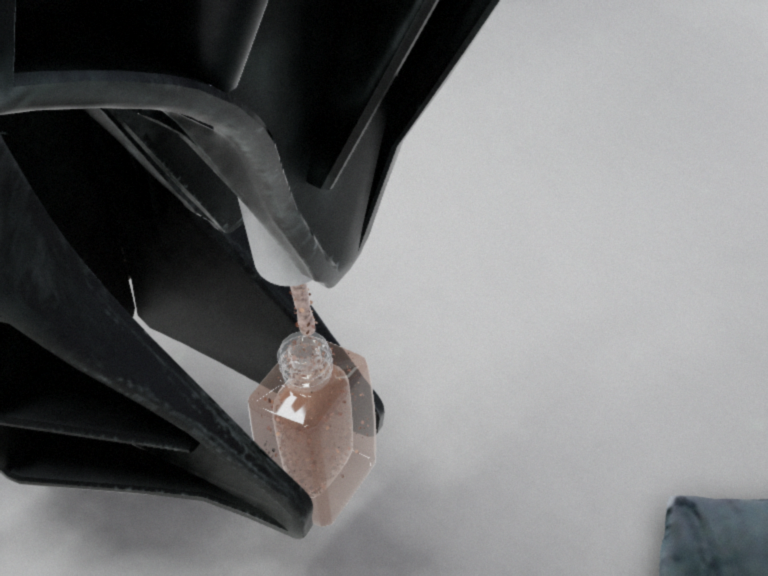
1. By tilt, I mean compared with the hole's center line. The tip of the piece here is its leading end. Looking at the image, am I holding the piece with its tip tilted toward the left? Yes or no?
No

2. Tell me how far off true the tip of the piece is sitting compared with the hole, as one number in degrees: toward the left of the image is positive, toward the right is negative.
-2°

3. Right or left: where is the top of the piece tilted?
left

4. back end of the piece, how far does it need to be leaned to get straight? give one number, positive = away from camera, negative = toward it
+8°

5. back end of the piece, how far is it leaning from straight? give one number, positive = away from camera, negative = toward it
-8°

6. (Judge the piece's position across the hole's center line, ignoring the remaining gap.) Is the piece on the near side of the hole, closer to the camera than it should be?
Yes

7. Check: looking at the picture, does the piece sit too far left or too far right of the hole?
Too far right

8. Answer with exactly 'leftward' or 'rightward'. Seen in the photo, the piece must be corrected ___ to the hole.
leftward

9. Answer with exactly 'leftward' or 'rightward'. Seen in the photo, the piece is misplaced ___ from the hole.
rightward
